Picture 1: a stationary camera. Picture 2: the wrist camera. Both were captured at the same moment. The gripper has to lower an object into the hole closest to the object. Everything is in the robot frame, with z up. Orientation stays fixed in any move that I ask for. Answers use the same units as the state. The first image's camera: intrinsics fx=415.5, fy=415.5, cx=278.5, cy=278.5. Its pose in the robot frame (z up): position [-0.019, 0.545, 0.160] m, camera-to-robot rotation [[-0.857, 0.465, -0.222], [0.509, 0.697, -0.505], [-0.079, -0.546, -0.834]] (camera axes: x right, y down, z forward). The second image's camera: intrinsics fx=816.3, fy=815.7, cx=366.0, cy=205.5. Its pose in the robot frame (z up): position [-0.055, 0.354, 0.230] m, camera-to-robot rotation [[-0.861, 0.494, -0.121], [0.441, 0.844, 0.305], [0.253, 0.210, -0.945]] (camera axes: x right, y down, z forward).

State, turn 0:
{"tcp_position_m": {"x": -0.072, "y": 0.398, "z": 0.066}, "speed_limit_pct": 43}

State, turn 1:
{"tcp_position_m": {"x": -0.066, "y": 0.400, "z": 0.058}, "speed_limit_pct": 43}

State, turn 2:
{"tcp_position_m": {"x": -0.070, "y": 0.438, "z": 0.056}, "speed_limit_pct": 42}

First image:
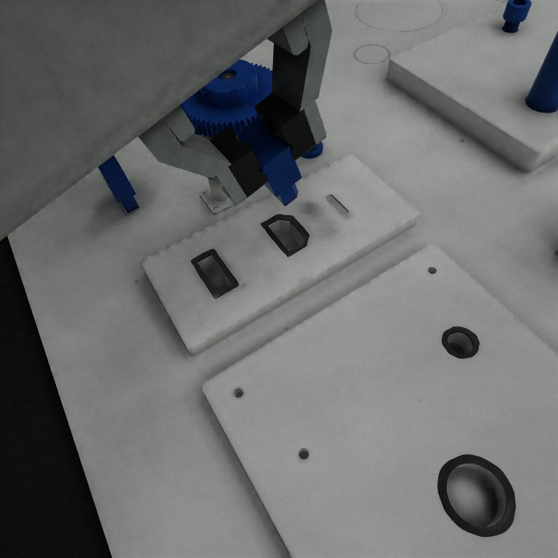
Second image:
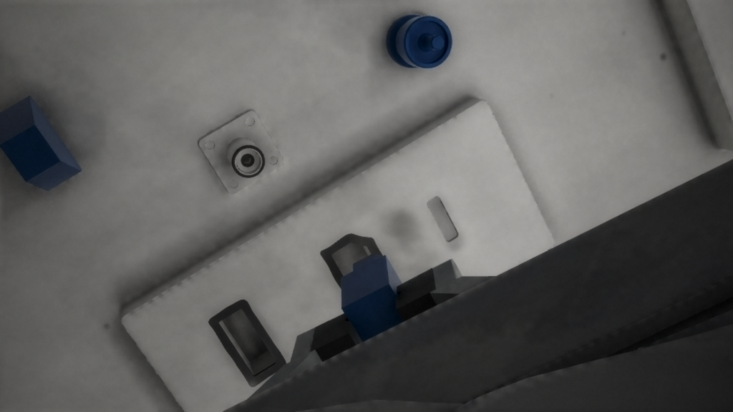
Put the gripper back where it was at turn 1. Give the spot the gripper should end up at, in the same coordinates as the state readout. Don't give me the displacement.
{"x": -0.066, "y": 0.400, "z": 0.058}
